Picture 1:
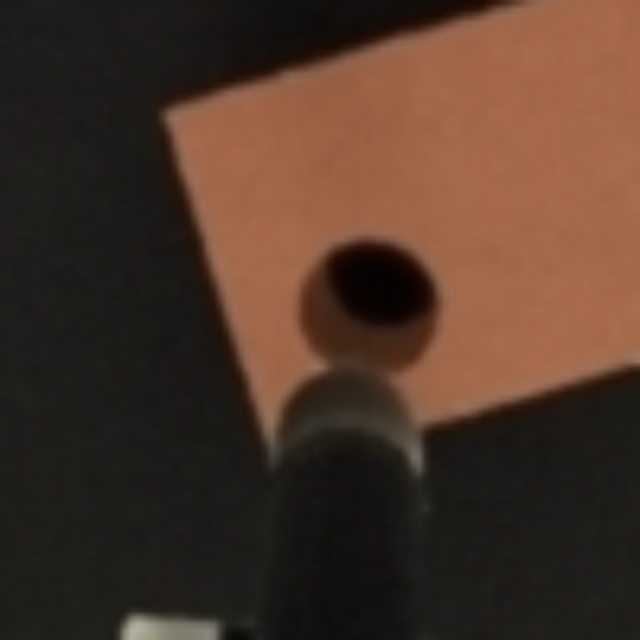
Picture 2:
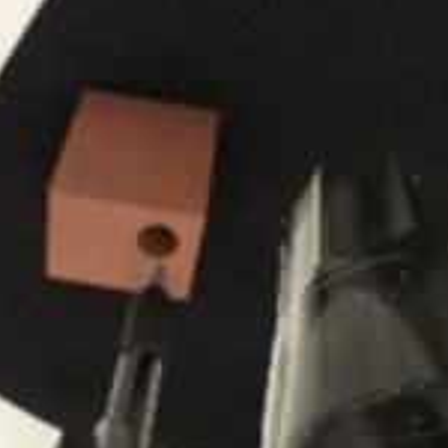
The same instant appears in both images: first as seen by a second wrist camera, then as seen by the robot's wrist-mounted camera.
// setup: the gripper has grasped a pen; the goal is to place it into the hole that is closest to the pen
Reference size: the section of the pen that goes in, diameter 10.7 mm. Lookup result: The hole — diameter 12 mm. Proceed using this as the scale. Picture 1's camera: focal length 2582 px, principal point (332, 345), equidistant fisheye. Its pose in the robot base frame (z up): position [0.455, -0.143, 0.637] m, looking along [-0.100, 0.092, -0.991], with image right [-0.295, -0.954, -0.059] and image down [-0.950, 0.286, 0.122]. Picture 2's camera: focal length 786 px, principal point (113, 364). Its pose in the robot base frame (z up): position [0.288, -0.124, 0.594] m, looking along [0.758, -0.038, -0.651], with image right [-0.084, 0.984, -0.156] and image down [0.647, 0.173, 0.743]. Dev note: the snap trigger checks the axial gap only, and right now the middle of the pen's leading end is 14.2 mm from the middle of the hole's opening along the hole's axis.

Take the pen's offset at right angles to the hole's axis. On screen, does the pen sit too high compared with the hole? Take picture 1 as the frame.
No

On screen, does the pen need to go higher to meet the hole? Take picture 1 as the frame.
Yes

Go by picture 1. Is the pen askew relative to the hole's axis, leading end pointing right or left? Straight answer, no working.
left

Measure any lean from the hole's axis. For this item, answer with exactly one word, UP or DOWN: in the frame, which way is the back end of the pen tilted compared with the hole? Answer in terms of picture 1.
DOWN

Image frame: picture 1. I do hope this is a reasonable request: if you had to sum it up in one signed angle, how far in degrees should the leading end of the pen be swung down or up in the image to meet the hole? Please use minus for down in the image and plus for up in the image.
-5.0°
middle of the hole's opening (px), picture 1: (368, 310)
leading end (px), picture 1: (350, 380)
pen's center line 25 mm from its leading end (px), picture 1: (346, 458)
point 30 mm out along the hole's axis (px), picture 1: (350, 354)
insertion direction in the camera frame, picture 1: [0.06, -0.12, 0.99]
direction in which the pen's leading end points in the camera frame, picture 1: [0.02, -0.21, 0.98]
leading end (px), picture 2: (160, 265)
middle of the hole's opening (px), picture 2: (157, 241)
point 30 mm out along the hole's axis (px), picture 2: (143, 314)
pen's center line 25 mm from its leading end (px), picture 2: (148, 324)
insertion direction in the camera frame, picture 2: [0.16, -0.74, 0.65]
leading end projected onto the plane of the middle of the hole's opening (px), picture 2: (166, 232)
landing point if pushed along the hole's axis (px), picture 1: (358, 357)

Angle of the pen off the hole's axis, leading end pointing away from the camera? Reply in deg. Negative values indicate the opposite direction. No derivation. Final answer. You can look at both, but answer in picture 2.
5.4

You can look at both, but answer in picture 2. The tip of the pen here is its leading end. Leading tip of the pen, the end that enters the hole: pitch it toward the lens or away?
Toward the lens
